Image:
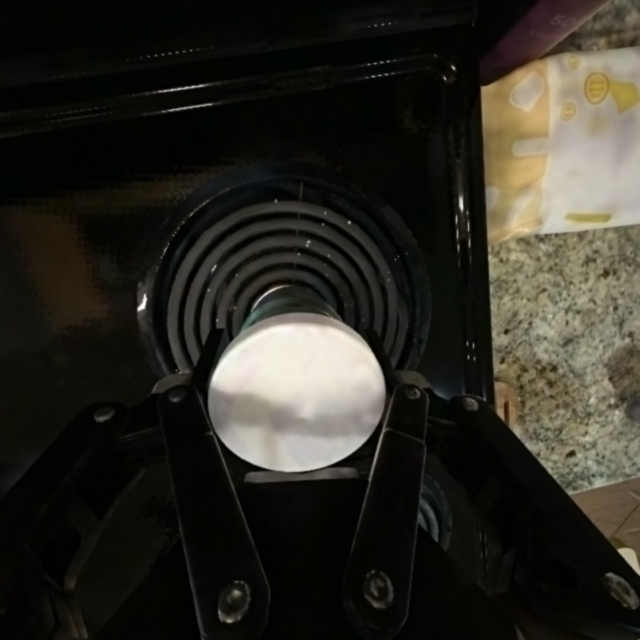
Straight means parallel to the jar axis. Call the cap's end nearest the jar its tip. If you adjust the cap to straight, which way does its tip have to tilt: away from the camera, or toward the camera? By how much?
Away from the camera, 8 degrees
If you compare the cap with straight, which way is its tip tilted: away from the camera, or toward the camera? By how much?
Toward the camera, 8 degrees
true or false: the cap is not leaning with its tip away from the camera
true
